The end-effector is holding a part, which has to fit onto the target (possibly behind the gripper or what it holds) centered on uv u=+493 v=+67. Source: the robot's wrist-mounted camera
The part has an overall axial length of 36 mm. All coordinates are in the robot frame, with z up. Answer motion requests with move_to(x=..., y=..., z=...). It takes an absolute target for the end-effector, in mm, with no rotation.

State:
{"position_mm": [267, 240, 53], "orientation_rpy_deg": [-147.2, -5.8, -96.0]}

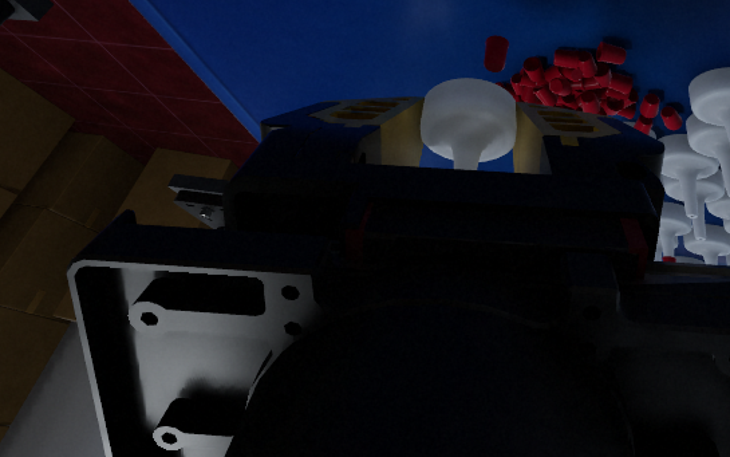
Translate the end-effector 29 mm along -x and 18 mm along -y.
move_to(x=238, y=222, z=53)
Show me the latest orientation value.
[-147.2, -5.8, -96.0]
